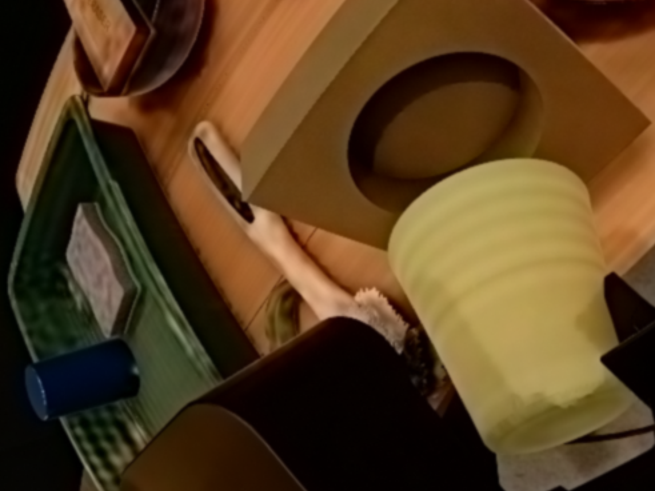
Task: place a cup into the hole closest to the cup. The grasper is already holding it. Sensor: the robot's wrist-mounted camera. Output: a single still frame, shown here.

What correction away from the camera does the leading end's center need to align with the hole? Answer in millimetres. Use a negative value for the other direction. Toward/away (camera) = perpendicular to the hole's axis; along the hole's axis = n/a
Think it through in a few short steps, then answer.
Leading end at (491, 235), hole at (449, 143)
Gap along the axis ≈ 33.8 mm
Pushed straight in, it lands at (462, 177)
Its miss has a component of 36.3 px farther from the camera
Scale that way ≈ 1.76 px/mm
Offset = 36.3 / 1.76 = 20.6 mm
=> -20.6

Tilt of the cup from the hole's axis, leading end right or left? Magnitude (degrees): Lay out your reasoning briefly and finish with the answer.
Leading end at (491, 235)
50 mm back along its center line: (536, 349)
If it were straight, that would be at (547, 344)
The difference has a component of 11.9 px left
At about 3.03 px/mm, that's 11.9 / 3.03 = 3.9 mm
Its rear end leans asin(3.9 / 50) = 4° that way, so its leading end points right
=> Right, 4 deg

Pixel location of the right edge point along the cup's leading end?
(588, 194)

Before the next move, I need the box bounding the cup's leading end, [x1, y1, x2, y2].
[387, 157, 588, 296]

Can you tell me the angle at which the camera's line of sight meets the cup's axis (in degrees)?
54 deg
